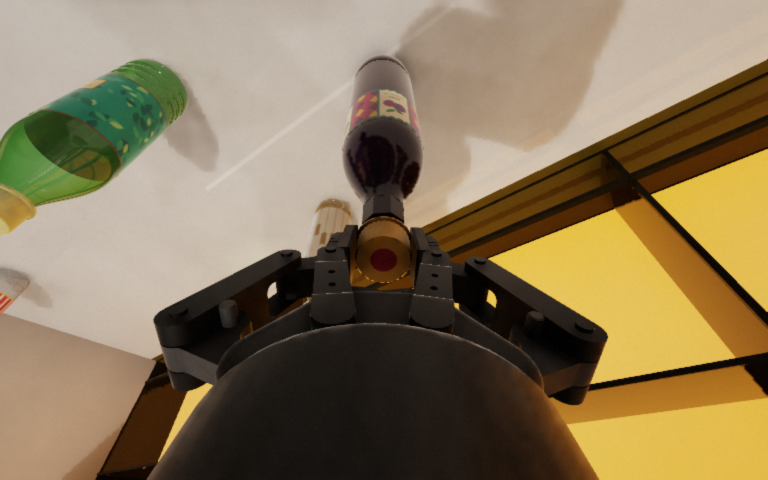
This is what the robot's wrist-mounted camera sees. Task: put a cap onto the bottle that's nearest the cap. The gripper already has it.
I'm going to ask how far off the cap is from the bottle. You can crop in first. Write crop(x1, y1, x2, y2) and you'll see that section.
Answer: crop(340, 200, 450, 310)
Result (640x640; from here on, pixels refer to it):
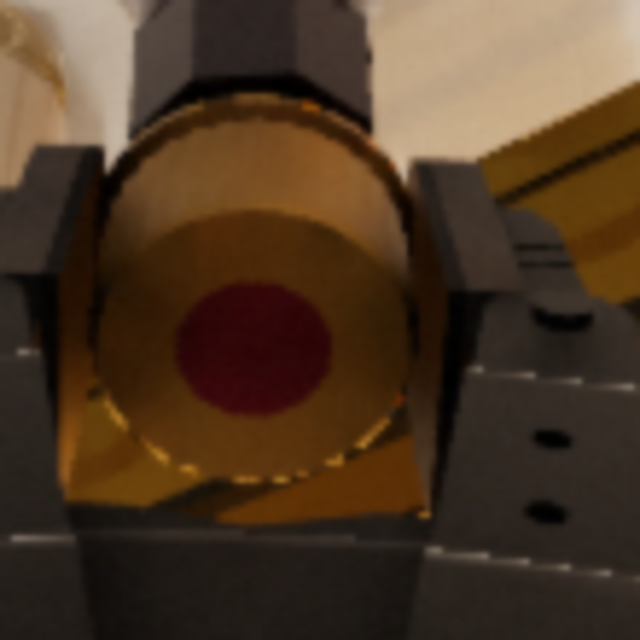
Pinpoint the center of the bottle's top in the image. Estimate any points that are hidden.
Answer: [254, 166]
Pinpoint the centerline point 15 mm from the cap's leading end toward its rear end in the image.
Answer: [253, 322]
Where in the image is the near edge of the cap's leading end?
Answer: [253, 94]
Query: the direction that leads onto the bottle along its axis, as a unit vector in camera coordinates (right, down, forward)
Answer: [0.00, -0.72, 0.69]
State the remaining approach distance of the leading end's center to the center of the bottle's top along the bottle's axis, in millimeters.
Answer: 7.6 mm
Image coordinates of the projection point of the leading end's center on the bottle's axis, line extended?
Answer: [254, 220]
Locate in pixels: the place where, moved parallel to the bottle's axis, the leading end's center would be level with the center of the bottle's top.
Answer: [253, 194]
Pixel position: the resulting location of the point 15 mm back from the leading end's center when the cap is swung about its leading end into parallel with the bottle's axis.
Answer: [252, 364]
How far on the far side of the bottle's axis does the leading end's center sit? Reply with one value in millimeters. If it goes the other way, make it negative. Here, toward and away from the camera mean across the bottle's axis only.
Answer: 3.9
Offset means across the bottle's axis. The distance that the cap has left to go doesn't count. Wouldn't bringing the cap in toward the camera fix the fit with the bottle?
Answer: Yes
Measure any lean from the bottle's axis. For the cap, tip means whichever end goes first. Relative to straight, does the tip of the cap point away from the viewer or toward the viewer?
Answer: away
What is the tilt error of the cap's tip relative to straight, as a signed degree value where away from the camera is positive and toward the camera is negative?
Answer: +20°
